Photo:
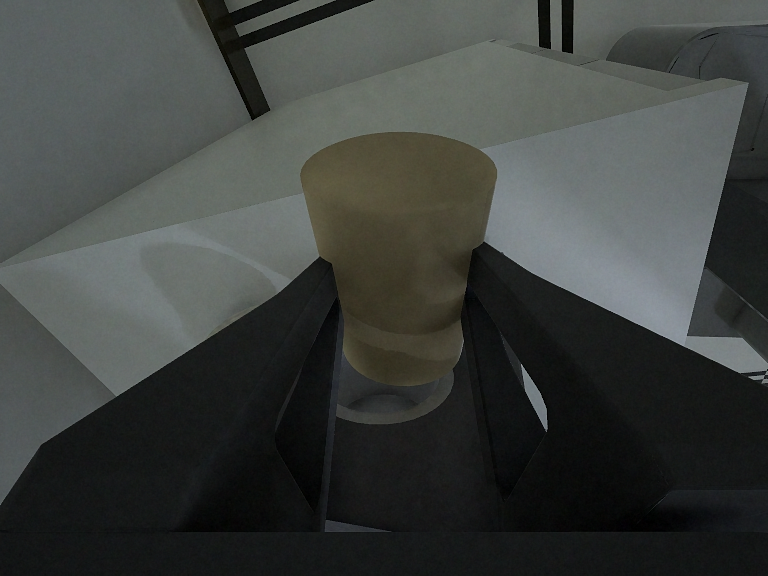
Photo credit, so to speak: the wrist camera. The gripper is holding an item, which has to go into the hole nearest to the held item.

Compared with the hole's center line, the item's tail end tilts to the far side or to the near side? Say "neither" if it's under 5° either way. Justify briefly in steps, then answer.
If it were straight, the item would be seen about 46° from end-on
It's seen about 33° from end-on
Its tail end leans 46 - 33 = 13° to the near side, so its leading end points to the far side
So: Near side
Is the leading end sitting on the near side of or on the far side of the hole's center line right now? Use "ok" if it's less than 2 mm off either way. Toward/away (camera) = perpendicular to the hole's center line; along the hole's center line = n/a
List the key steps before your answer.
Leading end at x=401, y=344, hole at x=378, y=372
Gap along the axis ≈ 9.9 mm
Pushed straight in, it lands at x=402, y=363
Its miss has a component of 7.4 px to the far side
Scale that way ≈ 2.01 px/mm
Offset = 7.4 / 2.01 = 3.7 mm
So: Far side
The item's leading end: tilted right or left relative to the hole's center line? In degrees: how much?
0°
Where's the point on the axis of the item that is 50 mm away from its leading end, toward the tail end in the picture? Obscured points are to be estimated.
x=400, y=239
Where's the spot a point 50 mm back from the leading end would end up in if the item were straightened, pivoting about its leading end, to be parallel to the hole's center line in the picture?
x=397, y=217
